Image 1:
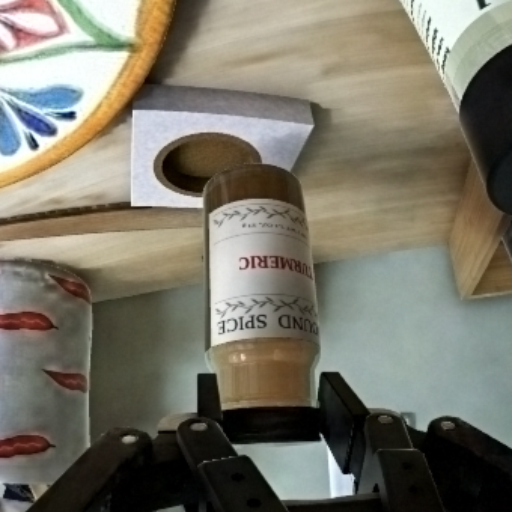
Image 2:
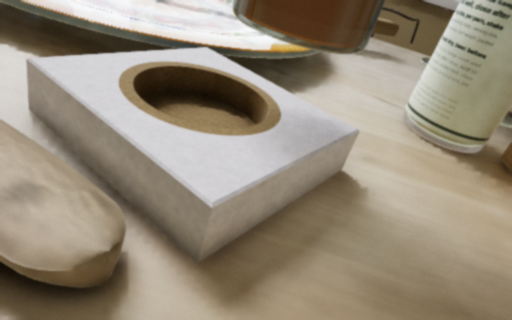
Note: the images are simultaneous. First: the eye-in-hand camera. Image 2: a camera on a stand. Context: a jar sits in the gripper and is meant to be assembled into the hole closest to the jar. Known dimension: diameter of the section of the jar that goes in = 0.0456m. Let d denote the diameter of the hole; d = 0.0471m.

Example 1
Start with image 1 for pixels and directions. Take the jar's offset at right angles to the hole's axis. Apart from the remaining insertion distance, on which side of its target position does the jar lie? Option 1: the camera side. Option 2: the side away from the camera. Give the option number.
1

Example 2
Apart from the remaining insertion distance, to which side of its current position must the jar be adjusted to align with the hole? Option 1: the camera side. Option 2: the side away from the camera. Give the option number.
2

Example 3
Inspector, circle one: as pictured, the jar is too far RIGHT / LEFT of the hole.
Right

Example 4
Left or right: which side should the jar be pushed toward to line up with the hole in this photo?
left
